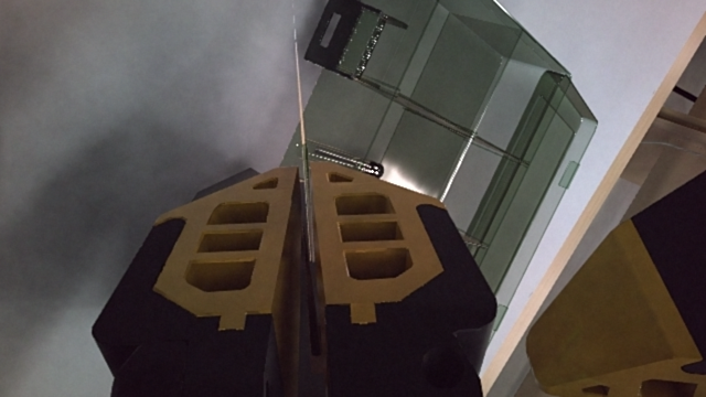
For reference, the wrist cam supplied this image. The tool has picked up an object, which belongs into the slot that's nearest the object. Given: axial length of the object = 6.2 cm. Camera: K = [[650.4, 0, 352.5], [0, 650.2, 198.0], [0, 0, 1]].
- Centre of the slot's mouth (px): (311, 281)
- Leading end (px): (308, 200)
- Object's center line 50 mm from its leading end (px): (301, 96)
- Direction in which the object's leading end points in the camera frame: [-0.03, 0.46, 0.89]
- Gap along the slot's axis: 2.0 mm
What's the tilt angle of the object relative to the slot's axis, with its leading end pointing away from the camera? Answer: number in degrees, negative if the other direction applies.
0.1
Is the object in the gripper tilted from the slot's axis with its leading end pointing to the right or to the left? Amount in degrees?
Right, 0.4 degrees
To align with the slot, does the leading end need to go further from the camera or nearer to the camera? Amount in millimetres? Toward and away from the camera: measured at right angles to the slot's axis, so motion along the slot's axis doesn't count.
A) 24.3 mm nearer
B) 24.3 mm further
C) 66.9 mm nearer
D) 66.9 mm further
A
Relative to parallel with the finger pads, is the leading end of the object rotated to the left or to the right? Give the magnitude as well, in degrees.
Left, 0.6 degrees
